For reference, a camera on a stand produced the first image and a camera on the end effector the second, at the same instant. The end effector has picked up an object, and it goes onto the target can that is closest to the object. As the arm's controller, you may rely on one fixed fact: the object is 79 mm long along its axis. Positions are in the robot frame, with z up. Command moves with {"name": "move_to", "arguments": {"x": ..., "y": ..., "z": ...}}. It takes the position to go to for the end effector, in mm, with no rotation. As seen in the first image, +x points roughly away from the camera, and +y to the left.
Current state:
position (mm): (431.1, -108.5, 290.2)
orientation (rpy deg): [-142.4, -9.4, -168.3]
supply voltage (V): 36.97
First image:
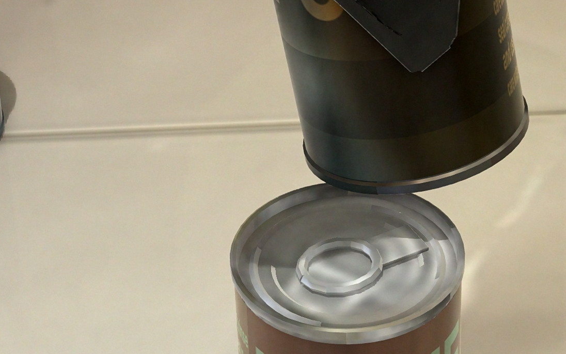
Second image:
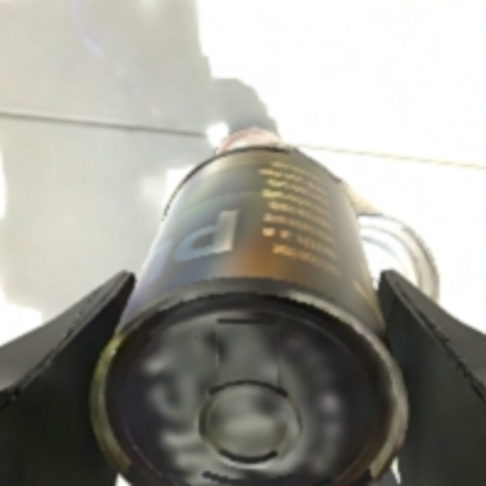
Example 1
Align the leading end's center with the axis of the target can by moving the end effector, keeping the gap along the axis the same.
{"name": "move_to", "arguments": {"x": 397.8, "y": -92.7, "z": 290.2}}
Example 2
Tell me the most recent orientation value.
[-142.4, -9.4, -168.3]
